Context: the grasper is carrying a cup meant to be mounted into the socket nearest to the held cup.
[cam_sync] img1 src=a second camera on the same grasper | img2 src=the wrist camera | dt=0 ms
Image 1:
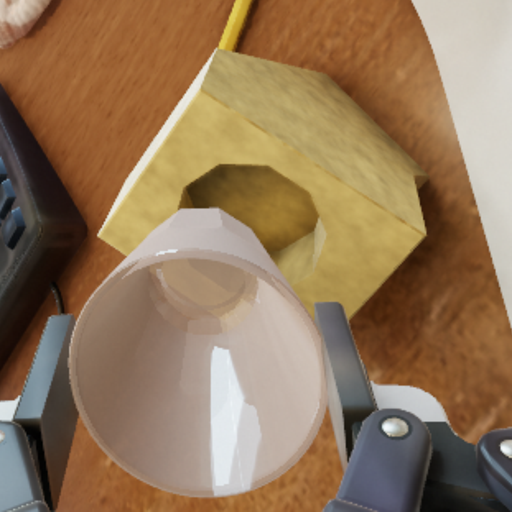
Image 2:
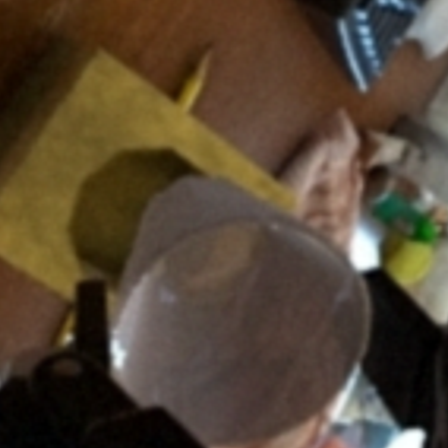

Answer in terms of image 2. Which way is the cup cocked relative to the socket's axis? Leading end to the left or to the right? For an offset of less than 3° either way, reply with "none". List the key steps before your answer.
Leading end at [200, 232]
50 mm back along its center line: [236, 327]
If it were straight, that would be at [268, 291]
The difference has a component of 27.8 px to the left
At about 4.21 px/mm, that's 27.8 / 4.21 = 6.6 mm
Its back end leans asin(6.6 / 50) = 8° that way, so its leading end points to the right
=> Right
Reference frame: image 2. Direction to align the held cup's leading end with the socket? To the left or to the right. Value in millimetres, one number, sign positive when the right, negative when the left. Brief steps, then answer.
Leading end at [200, 232], socket at [146, 225]
Gap along the axis ≈ 16.1 mm
Pushed straight in, it lands at [184, 219]
Its miss has a component of 37.4 px to the right
Scale that way ≈ 3.21 px/mm
Offset = 37.4 / 3.21 = 11.7 mm
=> -11.7
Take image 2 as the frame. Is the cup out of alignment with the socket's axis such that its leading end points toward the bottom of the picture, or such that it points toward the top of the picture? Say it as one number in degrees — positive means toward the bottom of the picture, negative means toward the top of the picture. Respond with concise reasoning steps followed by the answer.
Leading end at [200, 232]
50 mm back along its center line: [236, 327]
If it were straight, that would be at [268, 291]
The difference has a component of 35.3 px toward the bottom of the picture
At about 4.29 px/mm, that's 35.3 / 4.29 = 8.2 mm
Its back end leans asin(8.2 / 50) = 9° that way, so its leading end points toward the top of the picture
=> -9
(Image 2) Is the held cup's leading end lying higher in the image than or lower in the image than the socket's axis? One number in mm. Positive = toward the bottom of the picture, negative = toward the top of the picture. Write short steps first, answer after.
Leading end at [200, 232], socket at [146, 225]
Gap along the axis ≈ 16.1 mm
Pushed straight in, it lands at [184, 219]
Its miss has a component of 4.8 px toward the top of the picture
Scale that way ≈ 3.25 px/mm
Offset = 4.8 / 3.25 = 1.5 mm
=> -1.5
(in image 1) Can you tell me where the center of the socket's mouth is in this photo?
[247, 230]
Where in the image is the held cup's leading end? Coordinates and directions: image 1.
[203, 262]
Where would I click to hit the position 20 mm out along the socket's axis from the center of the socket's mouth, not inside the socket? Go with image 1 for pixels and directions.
[241, 268]
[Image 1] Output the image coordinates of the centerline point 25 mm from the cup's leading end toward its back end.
[200, 304]
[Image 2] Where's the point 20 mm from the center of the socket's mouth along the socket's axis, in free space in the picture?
[163, 243]
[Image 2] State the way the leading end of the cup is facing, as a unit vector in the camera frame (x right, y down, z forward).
[-0.03, -0.42, 0.91]
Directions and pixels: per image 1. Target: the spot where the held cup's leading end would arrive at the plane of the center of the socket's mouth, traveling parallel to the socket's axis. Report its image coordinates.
[211, 232]
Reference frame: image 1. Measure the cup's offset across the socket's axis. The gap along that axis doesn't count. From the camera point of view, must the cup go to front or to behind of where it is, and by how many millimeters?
To front, 4.2 mm
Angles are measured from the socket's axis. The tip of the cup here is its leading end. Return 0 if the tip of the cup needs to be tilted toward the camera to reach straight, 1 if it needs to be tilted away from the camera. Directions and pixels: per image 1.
0
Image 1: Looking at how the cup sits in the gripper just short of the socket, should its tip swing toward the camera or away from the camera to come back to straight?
Its tip should swing 11° toward the camera.
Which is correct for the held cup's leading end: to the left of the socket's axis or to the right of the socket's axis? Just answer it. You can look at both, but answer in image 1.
Left
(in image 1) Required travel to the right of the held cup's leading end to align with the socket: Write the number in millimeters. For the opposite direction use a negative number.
11.0
